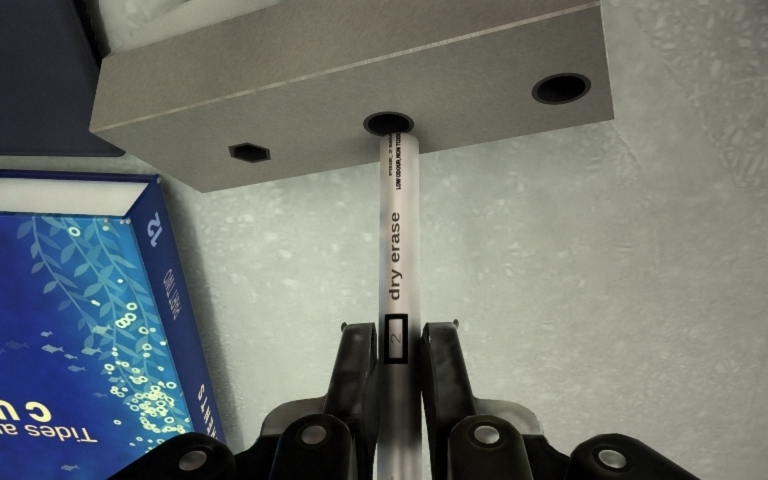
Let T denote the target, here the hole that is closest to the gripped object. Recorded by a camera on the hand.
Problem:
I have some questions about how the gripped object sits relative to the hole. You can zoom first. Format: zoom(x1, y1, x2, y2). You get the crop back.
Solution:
zoom(310, 80, 520, 290)
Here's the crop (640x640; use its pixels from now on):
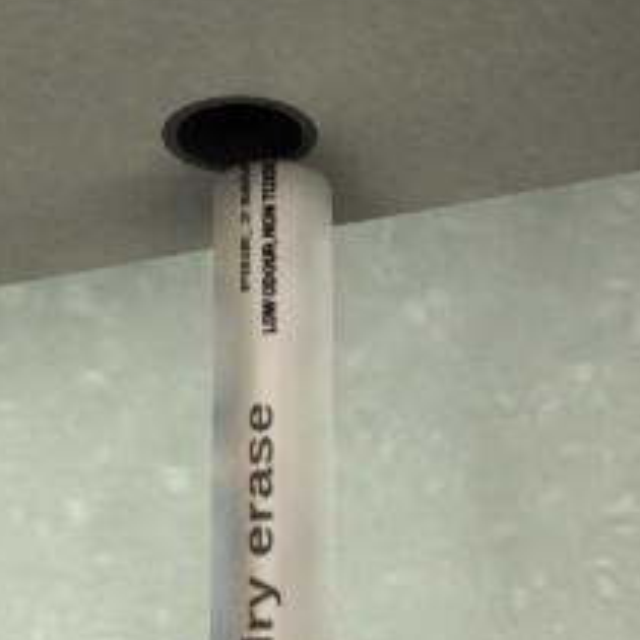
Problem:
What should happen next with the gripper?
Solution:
Move the gripped object 3 mm left and 5 mm closer to the camera. Then push it straight in.
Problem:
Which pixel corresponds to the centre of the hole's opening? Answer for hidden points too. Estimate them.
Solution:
[239, 136]
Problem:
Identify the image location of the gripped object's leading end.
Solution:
[272, 183]
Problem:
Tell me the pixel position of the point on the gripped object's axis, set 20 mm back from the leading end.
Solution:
[272, 398]
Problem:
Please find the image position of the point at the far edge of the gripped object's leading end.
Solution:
[271, 209]
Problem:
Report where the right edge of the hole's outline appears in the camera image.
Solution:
[303, 136]
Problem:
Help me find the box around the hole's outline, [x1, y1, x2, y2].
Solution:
[176, 103, 303, 167]
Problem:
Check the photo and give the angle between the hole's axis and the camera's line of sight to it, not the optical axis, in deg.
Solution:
61
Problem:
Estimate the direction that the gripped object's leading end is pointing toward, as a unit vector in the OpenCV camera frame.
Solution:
[0.01, -0.95, 0.30]
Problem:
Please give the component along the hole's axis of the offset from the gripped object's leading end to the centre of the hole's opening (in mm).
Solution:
2
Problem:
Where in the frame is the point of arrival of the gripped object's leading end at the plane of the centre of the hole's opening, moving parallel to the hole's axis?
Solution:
[272, 162]
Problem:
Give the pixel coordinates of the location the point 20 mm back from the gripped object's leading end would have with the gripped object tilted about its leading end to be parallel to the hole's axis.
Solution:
[271, 397]
